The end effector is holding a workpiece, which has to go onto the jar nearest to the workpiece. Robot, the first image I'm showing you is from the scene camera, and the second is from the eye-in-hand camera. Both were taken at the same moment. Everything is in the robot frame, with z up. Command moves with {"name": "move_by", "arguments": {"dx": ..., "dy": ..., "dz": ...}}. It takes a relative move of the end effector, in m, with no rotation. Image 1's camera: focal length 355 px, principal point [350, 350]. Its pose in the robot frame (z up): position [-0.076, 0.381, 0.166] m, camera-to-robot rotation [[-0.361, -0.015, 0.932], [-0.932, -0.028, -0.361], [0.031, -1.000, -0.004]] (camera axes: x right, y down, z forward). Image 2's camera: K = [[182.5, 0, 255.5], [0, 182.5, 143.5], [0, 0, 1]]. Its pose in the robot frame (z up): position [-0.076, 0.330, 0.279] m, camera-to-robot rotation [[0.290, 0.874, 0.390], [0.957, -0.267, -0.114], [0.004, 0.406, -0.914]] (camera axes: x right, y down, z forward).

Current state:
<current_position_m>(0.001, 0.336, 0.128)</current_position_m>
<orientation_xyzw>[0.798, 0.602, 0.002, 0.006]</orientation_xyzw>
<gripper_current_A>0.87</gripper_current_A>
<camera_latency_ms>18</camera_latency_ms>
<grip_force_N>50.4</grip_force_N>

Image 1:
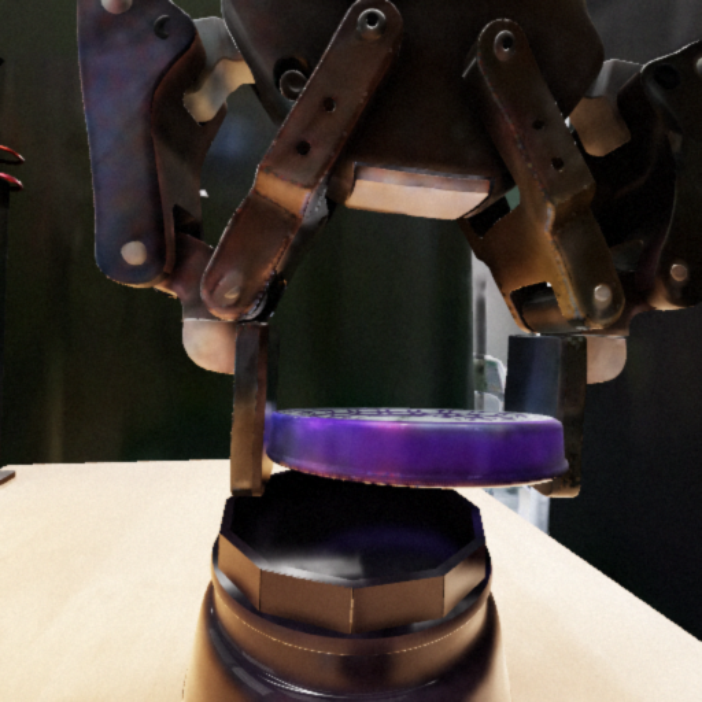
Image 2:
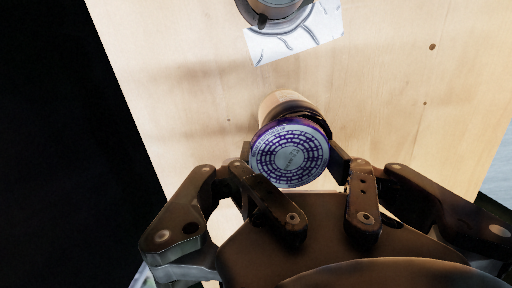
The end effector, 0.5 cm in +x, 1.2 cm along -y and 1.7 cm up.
{"name": "move_by", "arguments": {"dx": 0.005, "dy": -0.012, "dz": 0.017}}
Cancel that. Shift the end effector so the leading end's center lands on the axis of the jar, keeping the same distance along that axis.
{"name": "move_by", "arguments": {"dx": 0.003, "dy": 0.013, "dz": 0.000}}
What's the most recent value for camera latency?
18 ms
